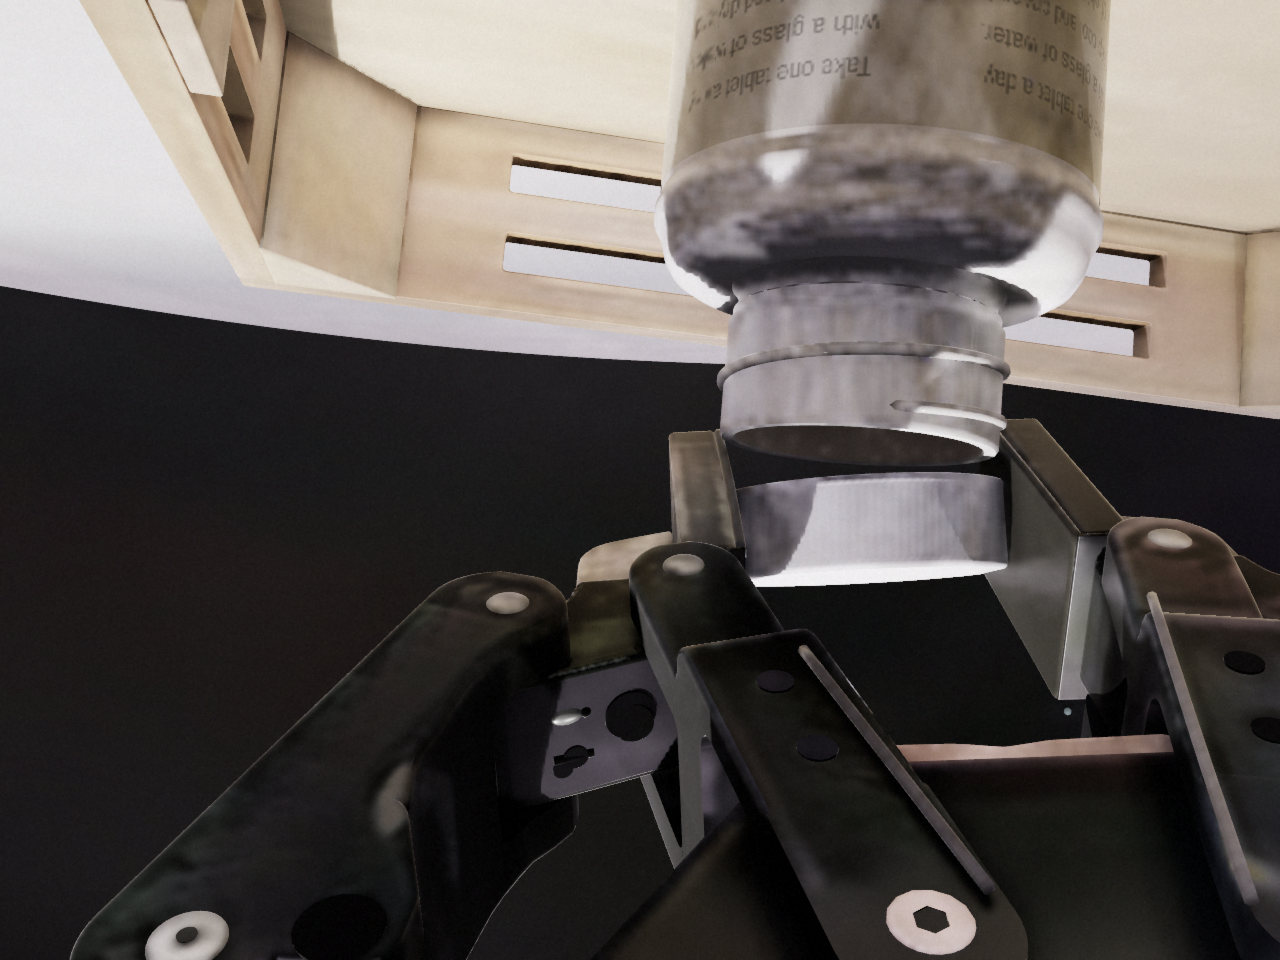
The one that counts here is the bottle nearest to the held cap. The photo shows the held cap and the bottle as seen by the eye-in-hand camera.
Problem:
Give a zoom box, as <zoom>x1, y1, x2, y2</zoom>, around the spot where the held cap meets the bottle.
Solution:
<zoom>570, 190, 1070, 690</zoom>
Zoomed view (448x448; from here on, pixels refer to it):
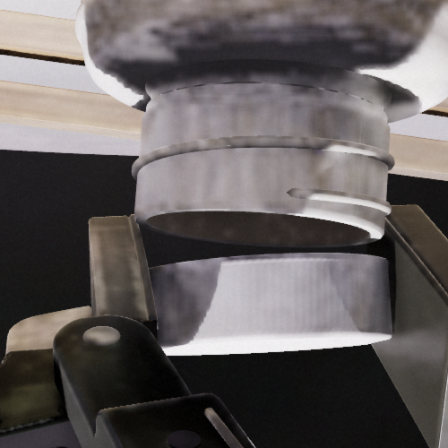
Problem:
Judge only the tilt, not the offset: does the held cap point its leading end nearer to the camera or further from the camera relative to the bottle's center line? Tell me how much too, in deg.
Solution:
further, 1 degree
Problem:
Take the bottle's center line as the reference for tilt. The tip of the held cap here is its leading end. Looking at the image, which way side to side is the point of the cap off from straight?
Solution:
Left
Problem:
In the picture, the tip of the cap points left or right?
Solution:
left
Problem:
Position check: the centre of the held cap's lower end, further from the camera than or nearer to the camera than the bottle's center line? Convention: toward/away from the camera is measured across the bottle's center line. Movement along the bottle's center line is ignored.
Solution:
further
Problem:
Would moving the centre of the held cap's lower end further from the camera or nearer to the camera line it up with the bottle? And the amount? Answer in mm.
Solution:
nearer, 13 mm
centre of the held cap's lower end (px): (254, 271)
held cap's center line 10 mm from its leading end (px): (258, 337)
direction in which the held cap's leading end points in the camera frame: [-0.04, -0.99, 0.14]
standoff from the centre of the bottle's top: 5 mm
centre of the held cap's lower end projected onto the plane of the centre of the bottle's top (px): (256, 242)
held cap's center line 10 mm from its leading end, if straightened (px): (249, 337)
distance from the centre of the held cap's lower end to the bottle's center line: 13 mm
